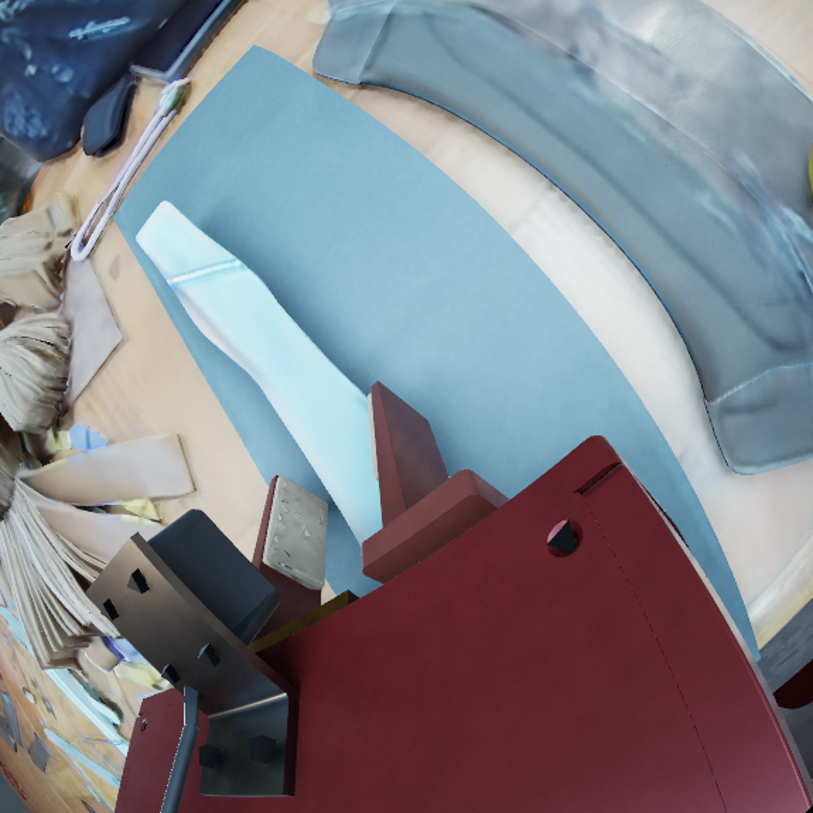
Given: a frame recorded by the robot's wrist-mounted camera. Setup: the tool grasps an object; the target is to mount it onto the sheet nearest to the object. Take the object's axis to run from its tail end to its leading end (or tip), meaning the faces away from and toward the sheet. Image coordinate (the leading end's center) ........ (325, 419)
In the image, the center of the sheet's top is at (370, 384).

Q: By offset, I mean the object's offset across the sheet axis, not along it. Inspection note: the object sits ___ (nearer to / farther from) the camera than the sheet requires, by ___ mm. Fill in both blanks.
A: Farther from, 12.1 mm
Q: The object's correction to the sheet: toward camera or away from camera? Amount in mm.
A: Toward camera, 12.1 mm.
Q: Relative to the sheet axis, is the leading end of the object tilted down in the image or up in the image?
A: up
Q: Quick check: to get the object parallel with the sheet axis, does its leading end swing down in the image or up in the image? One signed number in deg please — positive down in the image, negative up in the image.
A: +8
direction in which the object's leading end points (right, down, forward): [0.39, -0.07, 0.92]
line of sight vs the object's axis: 30°
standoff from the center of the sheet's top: 14.3 mm
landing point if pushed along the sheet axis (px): (342, 417)
